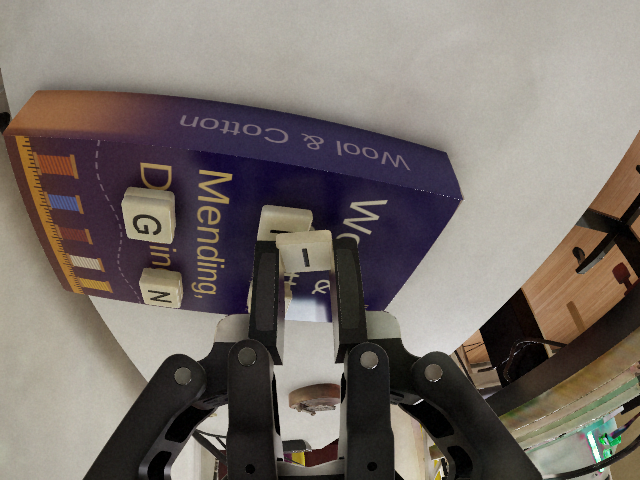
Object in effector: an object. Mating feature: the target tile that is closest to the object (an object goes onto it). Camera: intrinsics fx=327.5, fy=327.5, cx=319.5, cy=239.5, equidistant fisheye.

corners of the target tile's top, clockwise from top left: [262, 211], [314, 217], [303, 251], [256, 247]
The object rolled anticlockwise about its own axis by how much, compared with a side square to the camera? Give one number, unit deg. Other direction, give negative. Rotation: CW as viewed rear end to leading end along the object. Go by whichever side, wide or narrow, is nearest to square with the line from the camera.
+5.7
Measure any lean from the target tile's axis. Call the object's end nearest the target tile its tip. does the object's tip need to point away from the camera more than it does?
yes
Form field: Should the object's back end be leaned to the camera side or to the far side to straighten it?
The back end should be leaned 3.8° to the camera side.
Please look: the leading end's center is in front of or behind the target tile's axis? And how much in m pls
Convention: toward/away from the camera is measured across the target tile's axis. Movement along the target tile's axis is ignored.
0.0005 m in front
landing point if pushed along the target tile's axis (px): [304, 230]
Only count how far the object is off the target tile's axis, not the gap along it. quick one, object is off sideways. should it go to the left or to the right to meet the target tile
to the left
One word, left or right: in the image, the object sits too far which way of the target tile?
right
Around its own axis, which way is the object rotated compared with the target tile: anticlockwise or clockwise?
anticlockwise
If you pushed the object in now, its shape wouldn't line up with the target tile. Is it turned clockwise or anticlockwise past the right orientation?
It's turned anticlockwise past it.
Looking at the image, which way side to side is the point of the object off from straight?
Right
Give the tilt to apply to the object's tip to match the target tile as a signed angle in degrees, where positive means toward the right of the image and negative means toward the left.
-3.1°
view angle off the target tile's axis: 45.5°
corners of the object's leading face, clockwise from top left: [275, 233], [330, 228], [333, 261], [284, 265]
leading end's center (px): [305, 248]
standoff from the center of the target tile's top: 0.0089 m
